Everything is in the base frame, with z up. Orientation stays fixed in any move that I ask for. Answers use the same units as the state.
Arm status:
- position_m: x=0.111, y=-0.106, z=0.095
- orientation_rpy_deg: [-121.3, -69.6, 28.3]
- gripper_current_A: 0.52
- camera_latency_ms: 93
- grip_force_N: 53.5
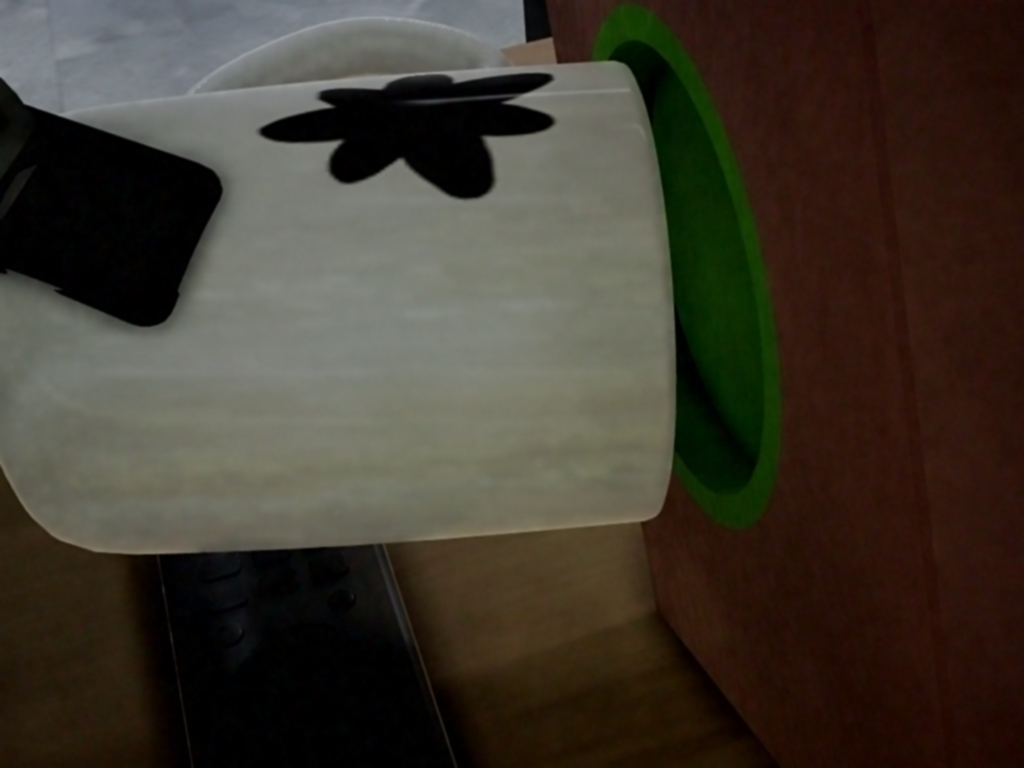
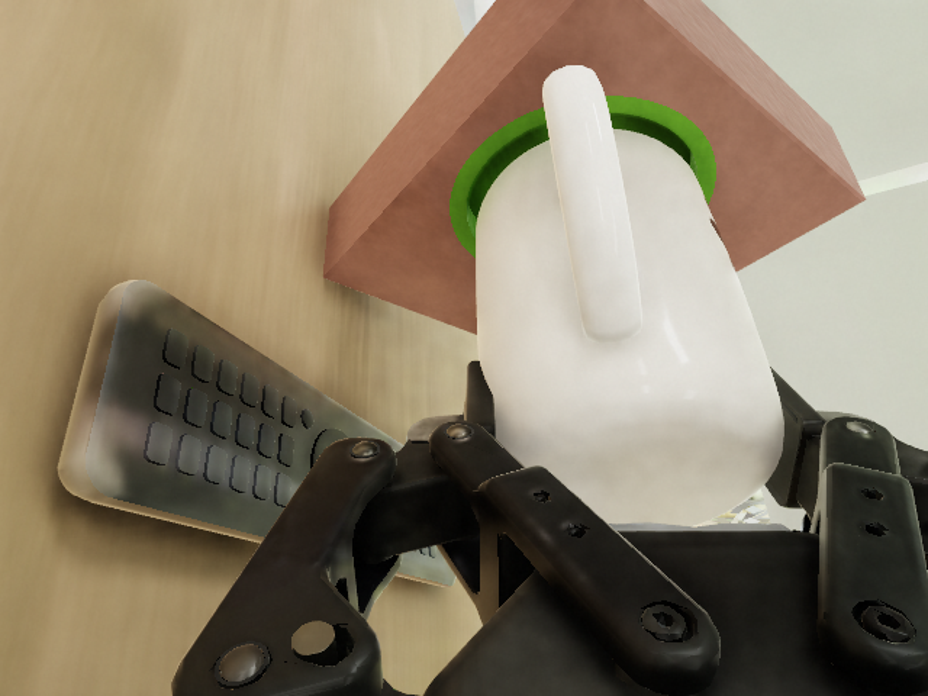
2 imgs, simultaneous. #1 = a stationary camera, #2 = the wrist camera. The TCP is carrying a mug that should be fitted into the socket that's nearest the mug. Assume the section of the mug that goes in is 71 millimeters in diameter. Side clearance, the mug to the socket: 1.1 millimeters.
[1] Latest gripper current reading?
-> 0.52 A
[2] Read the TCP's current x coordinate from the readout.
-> 0.111 m
